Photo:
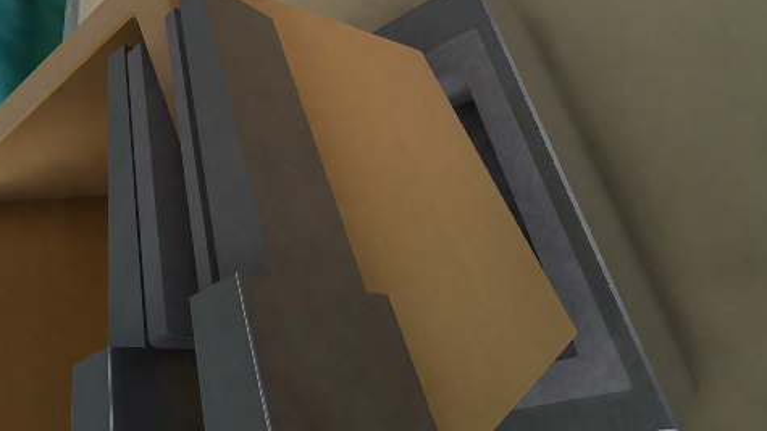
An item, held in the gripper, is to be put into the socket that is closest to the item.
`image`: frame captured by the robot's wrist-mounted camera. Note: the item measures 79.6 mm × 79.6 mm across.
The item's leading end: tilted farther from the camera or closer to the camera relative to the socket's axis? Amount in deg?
1° farther

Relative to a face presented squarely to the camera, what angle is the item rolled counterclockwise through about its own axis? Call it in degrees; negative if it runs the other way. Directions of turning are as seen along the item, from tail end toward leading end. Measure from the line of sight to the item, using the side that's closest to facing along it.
12

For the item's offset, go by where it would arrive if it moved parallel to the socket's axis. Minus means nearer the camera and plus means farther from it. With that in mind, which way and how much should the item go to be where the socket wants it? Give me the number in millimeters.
+4.3 mm

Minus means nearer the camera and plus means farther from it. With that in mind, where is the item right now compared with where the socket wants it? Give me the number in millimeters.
-4.3 mm

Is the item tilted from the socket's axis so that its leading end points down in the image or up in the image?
up

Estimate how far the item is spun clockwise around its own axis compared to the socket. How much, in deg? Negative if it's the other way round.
-6

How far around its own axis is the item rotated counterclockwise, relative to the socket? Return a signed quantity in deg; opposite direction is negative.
6
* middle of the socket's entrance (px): (387, 242)
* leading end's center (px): (370, 240)
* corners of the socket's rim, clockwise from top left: (258, 164), (459, 65), (579, 356), (318, 410)
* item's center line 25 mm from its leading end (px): (323, 251)
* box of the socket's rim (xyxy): [258, 65, 579, 410]
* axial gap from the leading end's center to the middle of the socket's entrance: 18.3 mm
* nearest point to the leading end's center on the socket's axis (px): (357, 243)
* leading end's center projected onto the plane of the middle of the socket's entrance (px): (399, 239)
